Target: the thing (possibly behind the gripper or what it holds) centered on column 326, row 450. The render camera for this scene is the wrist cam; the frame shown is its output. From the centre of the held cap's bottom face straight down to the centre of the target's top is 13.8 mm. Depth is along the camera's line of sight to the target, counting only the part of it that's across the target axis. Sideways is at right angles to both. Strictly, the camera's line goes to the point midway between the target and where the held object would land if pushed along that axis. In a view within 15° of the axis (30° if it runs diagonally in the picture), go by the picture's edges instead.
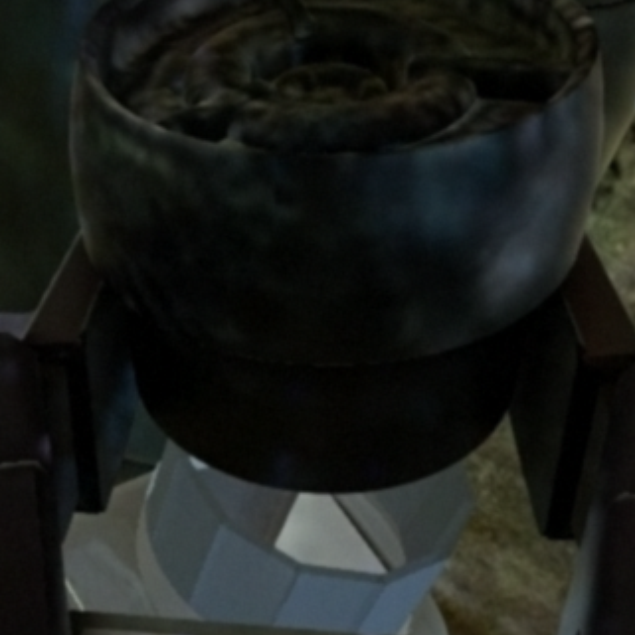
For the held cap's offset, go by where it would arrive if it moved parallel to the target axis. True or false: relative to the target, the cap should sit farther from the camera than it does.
False
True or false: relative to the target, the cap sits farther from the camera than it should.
True
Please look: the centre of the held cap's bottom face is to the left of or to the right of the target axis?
left
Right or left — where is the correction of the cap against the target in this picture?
Right
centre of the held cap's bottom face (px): x=319, y=354
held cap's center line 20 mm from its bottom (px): x=324, y=220
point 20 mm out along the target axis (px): x=378, y=341
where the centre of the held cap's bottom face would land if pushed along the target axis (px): x=287, y=428
